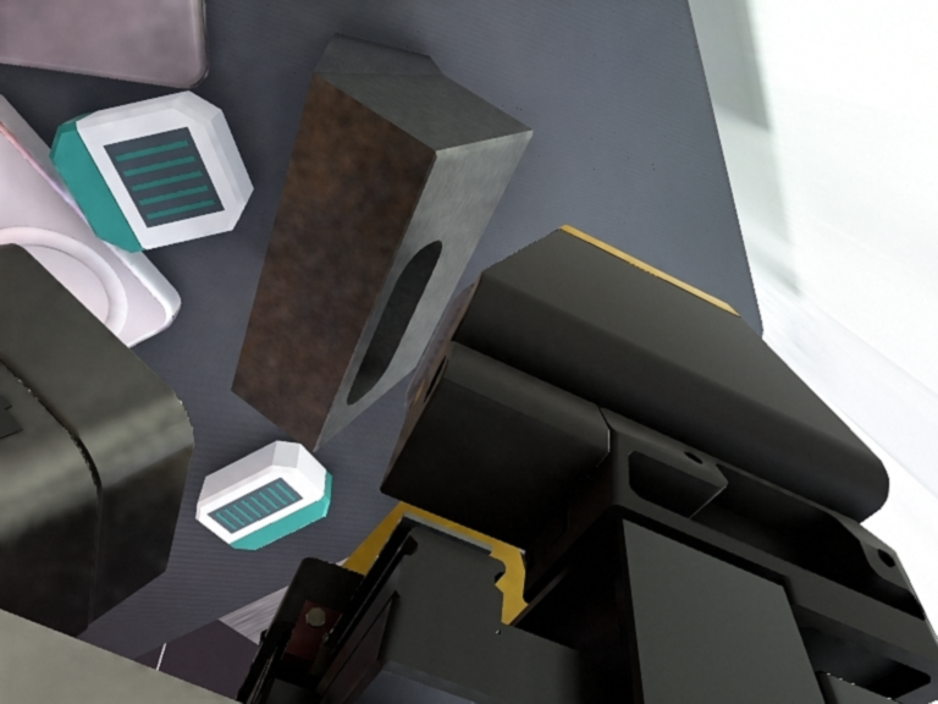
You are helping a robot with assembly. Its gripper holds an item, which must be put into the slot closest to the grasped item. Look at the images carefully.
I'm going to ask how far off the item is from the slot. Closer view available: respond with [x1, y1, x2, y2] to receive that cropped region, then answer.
[230, 40, 580, 390]
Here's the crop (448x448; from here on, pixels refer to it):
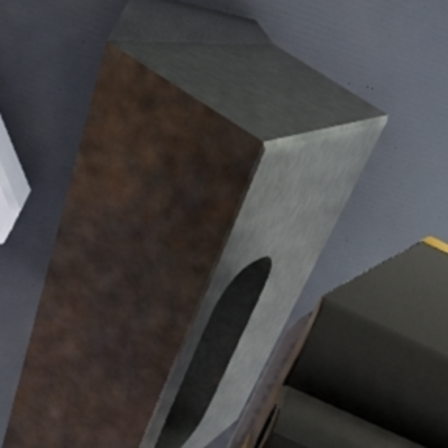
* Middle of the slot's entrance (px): [208, 368]
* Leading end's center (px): [261, 386]
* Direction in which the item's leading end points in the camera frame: [-0.80, -0.58, 0.17]
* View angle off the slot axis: 74°
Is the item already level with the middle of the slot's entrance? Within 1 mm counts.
No
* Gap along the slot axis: 11.9 mm
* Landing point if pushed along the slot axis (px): [215, 354]
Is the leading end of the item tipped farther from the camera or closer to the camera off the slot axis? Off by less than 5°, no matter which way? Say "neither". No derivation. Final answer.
neither
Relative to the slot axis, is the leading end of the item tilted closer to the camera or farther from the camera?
Farther
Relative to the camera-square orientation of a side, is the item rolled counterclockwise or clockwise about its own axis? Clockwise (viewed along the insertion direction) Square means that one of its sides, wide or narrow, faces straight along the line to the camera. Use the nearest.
Counterclockwise
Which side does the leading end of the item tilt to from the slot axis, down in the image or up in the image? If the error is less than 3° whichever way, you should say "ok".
ok
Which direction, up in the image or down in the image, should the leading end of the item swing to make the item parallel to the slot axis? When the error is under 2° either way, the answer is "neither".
neither
